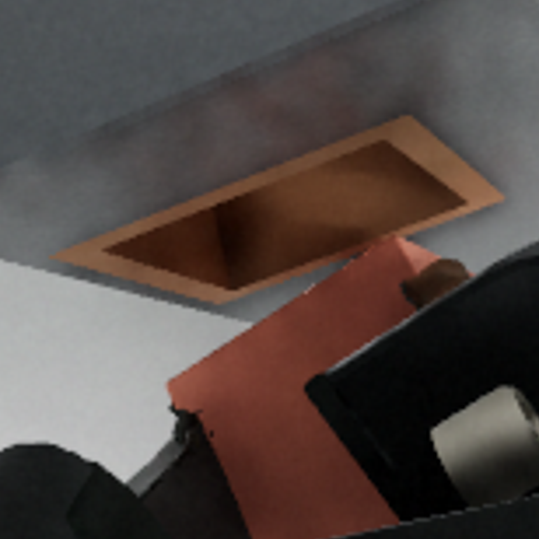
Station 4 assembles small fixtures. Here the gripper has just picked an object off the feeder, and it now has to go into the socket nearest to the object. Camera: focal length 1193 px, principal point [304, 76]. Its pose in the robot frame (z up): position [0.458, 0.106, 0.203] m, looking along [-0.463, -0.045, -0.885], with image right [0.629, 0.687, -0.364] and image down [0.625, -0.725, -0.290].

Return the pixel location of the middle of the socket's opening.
[298, 225]
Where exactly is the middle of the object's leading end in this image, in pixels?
[330, 323]
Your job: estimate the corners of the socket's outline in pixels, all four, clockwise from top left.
[97, 250], [385, 138], [470, 203], [232, 291]
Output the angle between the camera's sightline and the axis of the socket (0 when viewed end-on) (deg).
73.6
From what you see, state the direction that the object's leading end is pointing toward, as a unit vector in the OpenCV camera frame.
[-0.44, -0.78, 0.45]
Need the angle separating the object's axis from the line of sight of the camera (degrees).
74.2
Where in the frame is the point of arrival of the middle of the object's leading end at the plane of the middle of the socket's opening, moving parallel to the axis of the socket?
[311, 252]
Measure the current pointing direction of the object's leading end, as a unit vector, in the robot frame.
[-0.97, 0.25, -0.01]
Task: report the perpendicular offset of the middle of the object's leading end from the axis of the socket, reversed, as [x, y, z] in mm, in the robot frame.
[1.7, 3.3, 13.8]
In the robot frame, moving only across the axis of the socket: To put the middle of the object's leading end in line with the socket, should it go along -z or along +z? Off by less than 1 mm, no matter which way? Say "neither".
+z
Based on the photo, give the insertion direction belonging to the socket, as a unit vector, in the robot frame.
[-0.89, 0.45, 0.00]
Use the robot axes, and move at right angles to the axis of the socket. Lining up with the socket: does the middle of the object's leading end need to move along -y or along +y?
+y
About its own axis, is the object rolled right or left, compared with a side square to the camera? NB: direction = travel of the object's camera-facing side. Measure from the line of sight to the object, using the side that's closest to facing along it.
left
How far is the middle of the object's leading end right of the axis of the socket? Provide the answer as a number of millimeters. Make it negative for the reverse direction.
0.7
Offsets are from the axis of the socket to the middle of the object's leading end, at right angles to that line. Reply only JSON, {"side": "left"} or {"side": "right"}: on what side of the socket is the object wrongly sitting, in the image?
{"side": "right"}
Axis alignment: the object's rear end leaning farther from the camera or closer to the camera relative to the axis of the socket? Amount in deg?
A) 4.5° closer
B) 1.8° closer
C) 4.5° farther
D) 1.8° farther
A
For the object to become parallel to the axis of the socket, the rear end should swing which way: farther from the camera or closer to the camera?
farther
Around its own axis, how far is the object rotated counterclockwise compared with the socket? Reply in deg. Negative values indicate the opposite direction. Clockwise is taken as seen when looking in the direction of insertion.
1.6
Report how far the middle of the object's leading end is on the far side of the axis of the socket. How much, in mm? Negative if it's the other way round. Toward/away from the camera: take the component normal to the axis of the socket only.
14.3
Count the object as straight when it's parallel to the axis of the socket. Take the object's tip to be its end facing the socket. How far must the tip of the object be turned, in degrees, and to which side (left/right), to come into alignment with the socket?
11.6 degrees, right
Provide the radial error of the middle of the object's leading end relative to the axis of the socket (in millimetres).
14.3
